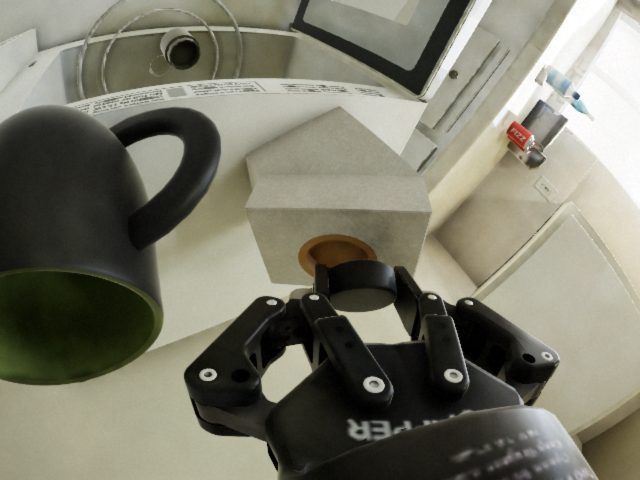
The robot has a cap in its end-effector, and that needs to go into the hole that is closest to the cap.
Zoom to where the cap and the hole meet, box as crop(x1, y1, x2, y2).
crop(230, 90, 450, 310)
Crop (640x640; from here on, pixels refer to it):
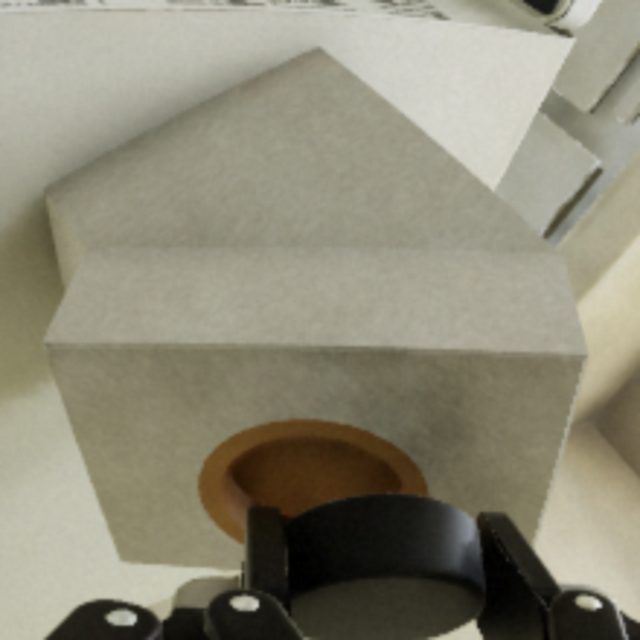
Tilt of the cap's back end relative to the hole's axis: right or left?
Right
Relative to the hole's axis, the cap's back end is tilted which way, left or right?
Right
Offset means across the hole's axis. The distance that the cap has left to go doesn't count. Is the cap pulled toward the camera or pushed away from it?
pulled
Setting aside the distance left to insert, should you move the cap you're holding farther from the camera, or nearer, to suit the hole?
Farther
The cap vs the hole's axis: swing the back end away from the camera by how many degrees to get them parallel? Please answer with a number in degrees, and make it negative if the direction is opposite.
-10
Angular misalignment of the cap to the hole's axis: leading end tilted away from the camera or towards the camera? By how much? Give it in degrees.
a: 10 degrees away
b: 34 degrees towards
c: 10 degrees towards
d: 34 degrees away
c
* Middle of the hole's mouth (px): x=312, y=499
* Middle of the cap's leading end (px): x=376, y=539
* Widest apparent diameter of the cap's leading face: 203 px
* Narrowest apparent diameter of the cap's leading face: 89 px
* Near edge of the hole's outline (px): x=313, y=436
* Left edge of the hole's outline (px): x=220, y=493
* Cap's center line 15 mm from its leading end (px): x=379, y=606
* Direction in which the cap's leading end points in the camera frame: [0.02, -0.84, 0.55]
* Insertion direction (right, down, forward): [0.12, -0.73, 0.67]
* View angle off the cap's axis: 64 degrees
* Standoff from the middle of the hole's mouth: 17.7 mm
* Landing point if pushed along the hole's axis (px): x=378, y=475
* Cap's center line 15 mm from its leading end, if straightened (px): x=373, y=600
